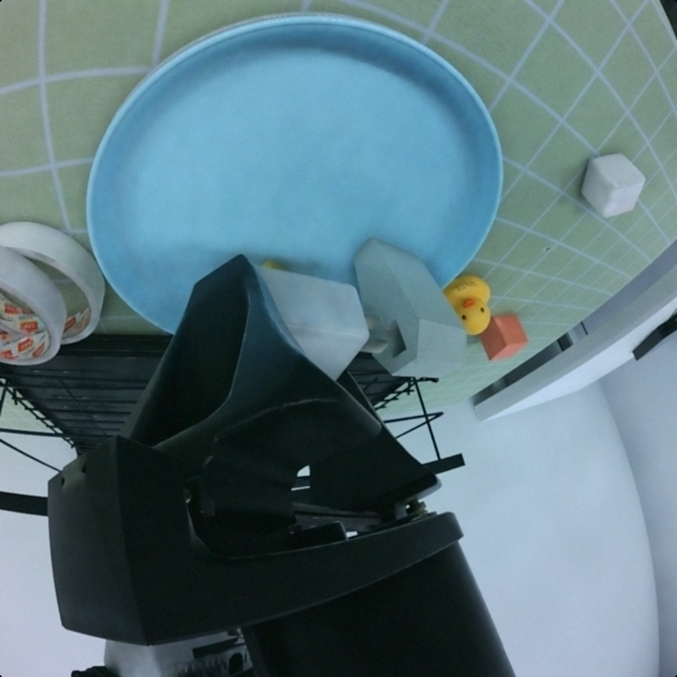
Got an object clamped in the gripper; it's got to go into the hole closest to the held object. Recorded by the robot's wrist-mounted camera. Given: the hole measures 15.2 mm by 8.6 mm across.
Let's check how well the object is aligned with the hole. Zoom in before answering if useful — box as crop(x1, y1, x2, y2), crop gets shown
crop(260, 240, 440, 420)
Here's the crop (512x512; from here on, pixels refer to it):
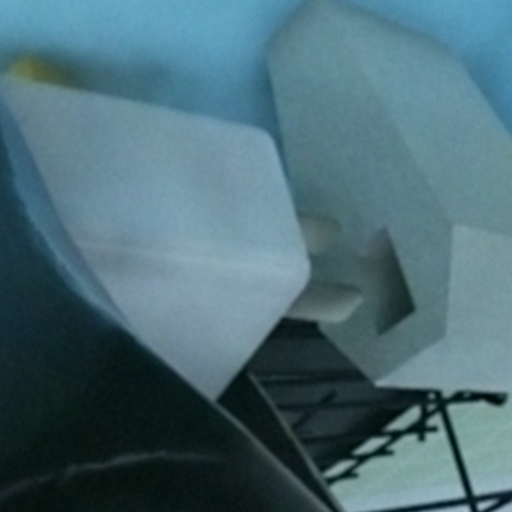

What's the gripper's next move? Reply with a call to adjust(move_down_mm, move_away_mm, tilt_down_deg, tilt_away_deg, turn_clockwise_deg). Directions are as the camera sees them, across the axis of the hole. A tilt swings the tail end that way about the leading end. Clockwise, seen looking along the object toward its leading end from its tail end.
adjust(0.5, -0.6, 0, -10, 6)
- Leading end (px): (343, 270)
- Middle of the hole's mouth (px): (382, 280)
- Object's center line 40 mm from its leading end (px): (83, 230)
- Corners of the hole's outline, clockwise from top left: (350, 253), (386, 224), (416, 310), (378, 338)
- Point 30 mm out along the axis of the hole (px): (223, 255)
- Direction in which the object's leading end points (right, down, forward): [0.89, 0.13, 0.43]

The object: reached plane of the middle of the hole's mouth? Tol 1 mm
No
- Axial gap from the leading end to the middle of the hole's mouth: 8 mm
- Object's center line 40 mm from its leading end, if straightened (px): (104, 232)
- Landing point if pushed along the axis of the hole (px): (380, 277)
